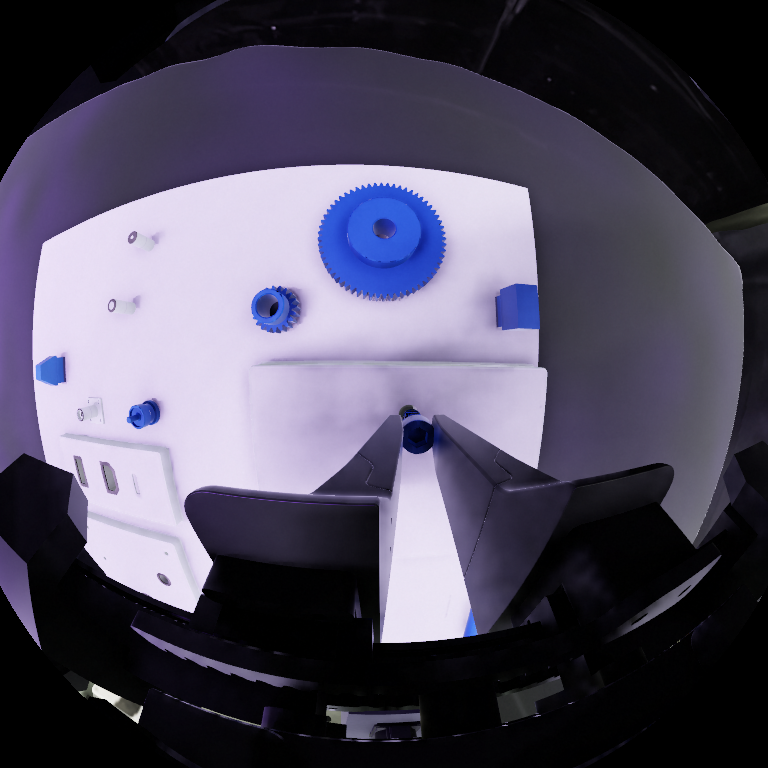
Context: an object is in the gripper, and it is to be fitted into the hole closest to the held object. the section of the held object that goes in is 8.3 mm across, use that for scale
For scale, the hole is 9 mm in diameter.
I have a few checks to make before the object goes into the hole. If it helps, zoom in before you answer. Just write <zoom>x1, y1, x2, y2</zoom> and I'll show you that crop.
<zoom>360, 360, 460, 460</zoom>
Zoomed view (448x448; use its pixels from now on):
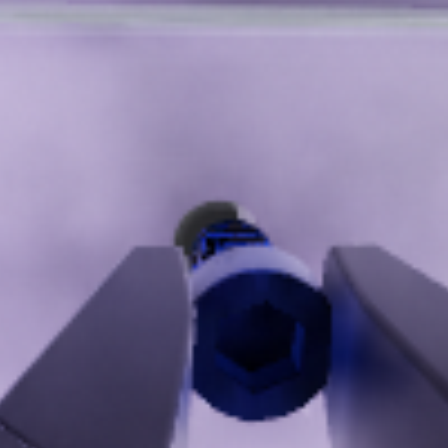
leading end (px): [231, 258]
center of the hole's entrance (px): [217, 244]
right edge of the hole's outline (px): [260, 243]
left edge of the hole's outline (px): [174, 245]
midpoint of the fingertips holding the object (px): [234, 305]
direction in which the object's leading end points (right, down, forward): [0.02, -0.14, 0.99]
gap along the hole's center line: 5.8 mm
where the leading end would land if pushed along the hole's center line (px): [221, 245]
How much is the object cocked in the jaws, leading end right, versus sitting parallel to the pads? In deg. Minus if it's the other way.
2
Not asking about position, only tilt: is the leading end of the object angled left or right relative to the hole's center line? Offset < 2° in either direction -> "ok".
right
